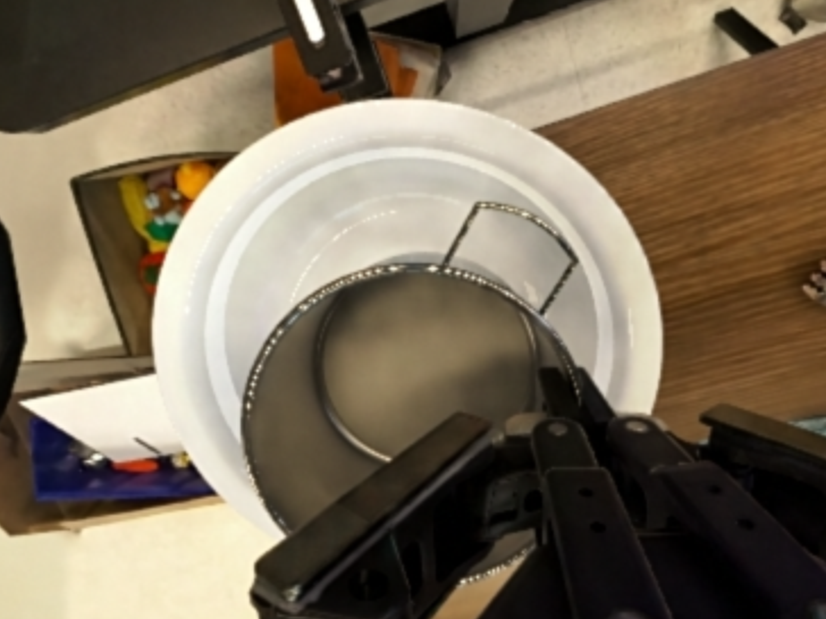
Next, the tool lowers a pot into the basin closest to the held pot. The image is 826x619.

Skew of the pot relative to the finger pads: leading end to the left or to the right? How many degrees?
0.6 degrees right
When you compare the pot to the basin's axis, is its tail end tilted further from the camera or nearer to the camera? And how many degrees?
5.8 degrees nearer
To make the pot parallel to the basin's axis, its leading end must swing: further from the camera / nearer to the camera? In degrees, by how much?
5.8 degrees nearer
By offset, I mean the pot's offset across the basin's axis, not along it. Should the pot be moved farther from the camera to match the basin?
Yes
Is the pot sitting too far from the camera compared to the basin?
No
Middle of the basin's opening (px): (406, 363)
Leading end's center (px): (426, 366)
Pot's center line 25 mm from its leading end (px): (422, 387)
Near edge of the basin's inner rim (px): (439, 113)
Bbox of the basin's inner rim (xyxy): [167, 112, 643, 557]
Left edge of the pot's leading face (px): (312, 350)
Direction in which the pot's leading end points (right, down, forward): [0.02, -0.20, 0.98]
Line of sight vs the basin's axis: 23.2 degrees
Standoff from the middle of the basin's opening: 11 mm
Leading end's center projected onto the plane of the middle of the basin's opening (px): (427, 356)
